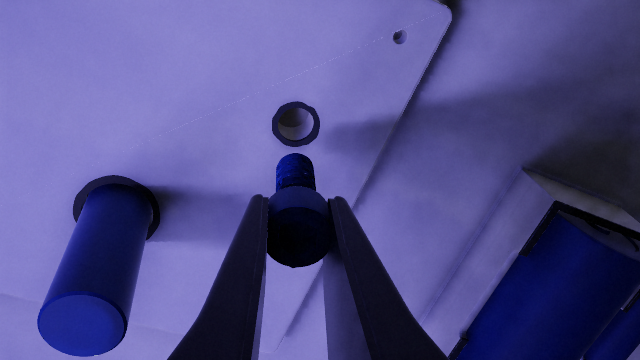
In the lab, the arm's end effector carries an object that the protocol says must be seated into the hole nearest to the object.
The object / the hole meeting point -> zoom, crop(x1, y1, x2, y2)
crop(190, 80, 370, 260)
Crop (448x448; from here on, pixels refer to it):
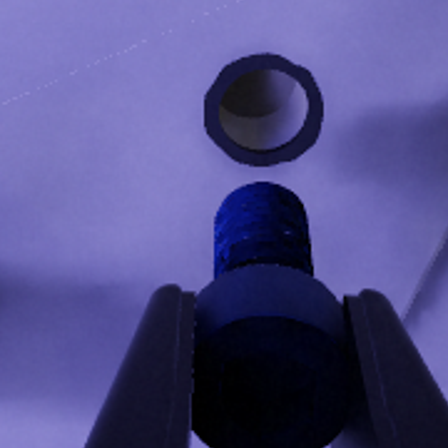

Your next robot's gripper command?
Tilt the object's tail end 5.9° to the right and 2.2° away from the viewer, pivoting on its leading end. Move the object 0.003 m to the right and 0.003 m toward the viewer. Then push it straight in.

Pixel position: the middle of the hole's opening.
(264, 112)

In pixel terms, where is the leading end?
(261, 221)

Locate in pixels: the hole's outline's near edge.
(252, 70)

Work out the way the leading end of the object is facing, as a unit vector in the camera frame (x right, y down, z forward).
[-0.04, -0.45, 0.89]

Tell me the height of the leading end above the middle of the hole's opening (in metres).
0.017 m

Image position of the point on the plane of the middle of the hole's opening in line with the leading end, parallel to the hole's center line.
(241, 145)

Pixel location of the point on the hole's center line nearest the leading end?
(286, 185)
